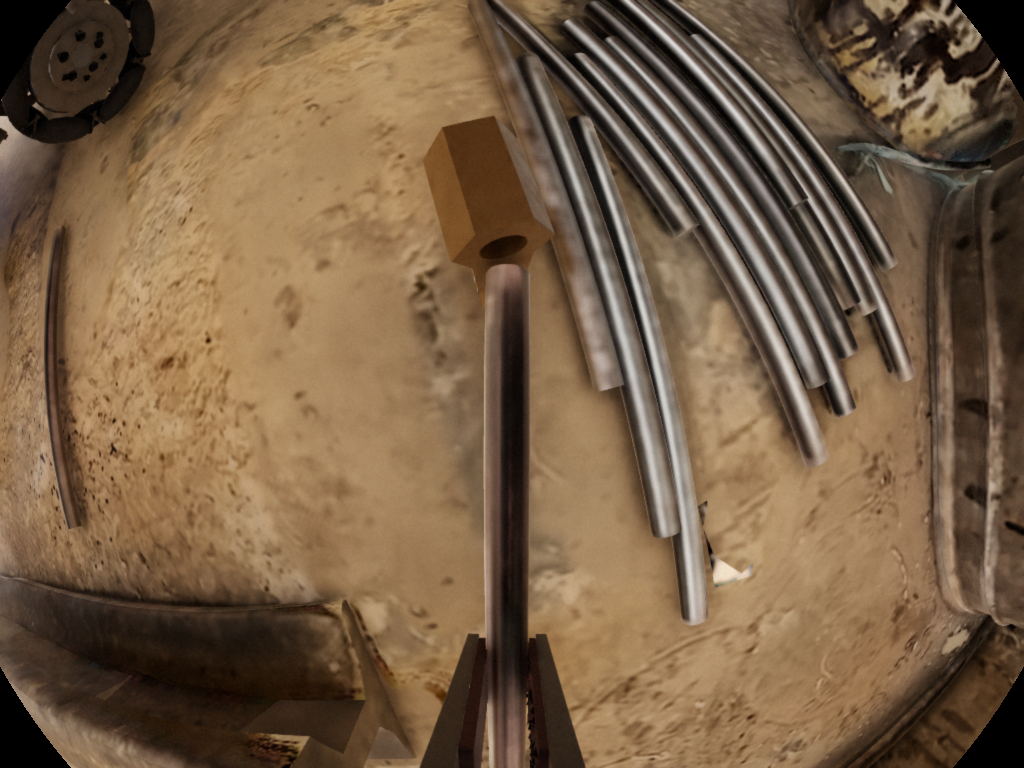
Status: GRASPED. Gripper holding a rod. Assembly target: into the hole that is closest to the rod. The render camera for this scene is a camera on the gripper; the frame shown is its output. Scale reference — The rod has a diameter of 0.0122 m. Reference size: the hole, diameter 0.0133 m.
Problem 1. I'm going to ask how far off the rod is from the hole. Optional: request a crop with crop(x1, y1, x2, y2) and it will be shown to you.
crop(410, 180, 630, 400)
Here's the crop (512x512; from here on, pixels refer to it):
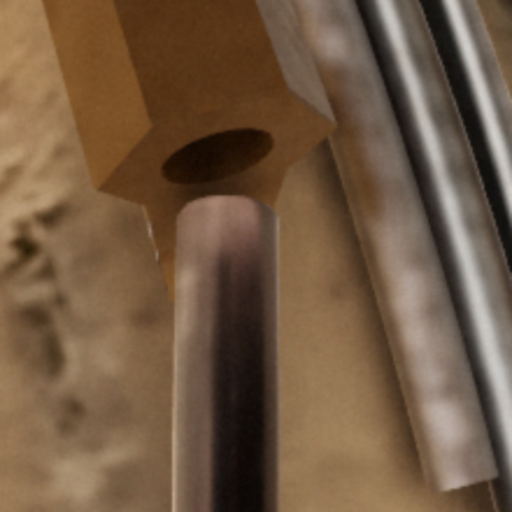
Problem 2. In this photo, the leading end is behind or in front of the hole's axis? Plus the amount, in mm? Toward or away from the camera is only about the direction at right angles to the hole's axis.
Behind, 9.1 mm
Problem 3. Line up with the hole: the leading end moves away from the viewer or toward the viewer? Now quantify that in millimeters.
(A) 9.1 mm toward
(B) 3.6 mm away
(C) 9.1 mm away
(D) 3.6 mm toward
A
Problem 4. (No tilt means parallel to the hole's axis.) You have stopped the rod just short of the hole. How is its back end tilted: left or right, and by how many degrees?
Left, 17°
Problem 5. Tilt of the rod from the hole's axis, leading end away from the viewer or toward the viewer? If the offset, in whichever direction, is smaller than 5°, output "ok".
ok
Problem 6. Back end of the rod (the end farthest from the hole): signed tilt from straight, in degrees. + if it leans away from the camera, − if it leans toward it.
-3°
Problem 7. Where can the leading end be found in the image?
x=227, y=211
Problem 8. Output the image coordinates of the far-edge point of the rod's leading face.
x=232, y=229
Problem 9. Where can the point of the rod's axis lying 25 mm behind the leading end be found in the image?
x=226, y=414
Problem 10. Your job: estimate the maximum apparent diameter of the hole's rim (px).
118 px
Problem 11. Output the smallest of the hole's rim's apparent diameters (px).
45 px
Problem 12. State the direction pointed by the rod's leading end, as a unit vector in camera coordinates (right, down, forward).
[0.00, -1.00, 0.09]
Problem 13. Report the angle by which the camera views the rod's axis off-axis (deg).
69°
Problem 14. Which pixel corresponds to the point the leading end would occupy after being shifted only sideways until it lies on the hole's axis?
x=226, y=183
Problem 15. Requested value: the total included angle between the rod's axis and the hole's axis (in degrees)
17°
